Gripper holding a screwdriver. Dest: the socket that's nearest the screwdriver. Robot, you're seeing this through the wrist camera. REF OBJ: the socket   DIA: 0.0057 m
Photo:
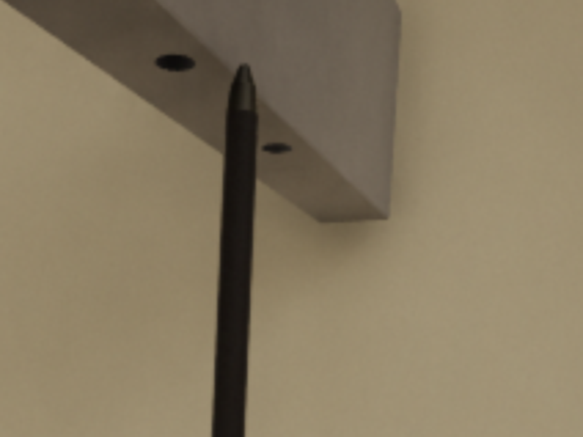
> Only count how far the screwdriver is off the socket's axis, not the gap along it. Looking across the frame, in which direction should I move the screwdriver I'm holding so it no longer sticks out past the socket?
To the left.
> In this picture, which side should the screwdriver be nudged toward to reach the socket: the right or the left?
It should be nudged toward the left.
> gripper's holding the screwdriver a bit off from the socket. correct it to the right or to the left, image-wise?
to the left
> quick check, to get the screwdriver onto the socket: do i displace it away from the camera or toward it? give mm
away from the camera, 2 mm
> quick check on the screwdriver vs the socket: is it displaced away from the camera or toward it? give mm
toward the camera, 2 mm
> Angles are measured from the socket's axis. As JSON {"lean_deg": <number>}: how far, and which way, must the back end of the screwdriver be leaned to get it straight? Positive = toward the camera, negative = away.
{"lean_deg": -5}
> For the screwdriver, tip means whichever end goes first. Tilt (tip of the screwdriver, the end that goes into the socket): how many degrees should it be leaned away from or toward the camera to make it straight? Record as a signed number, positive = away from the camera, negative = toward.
-5°
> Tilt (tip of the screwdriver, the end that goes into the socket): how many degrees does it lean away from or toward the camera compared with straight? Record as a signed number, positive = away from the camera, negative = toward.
5°
